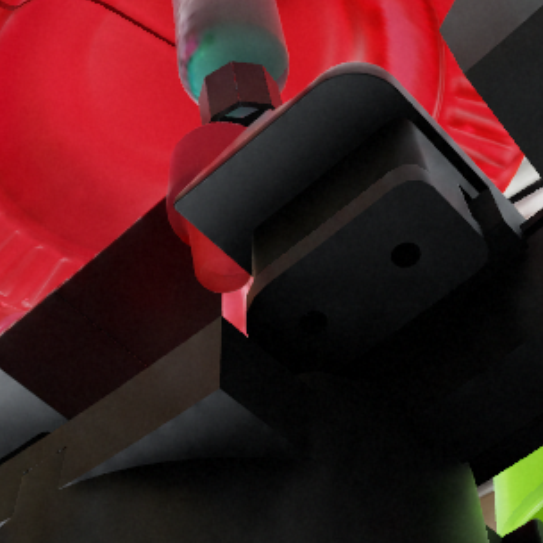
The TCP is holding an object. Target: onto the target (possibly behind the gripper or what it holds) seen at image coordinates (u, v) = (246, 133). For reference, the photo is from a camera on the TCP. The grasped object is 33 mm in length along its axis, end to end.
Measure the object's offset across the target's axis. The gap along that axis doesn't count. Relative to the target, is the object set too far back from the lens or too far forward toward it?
Too far back from the lens, 1.9 mm.

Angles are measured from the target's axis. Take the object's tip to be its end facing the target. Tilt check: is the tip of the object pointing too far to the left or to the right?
right

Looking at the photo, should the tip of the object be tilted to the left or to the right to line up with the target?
To the left.

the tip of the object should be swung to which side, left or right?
left

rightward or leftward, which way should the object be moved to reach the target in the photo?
rightward

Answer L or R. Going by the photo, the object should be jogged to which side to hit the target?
R

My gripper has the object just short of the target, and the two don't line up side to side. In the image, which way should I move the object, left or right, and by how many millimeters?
Right, 5.4 mm

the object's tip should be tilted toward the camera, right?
yes

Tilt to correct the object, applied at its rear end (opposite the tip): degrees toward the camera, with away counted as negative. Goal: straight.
-11°
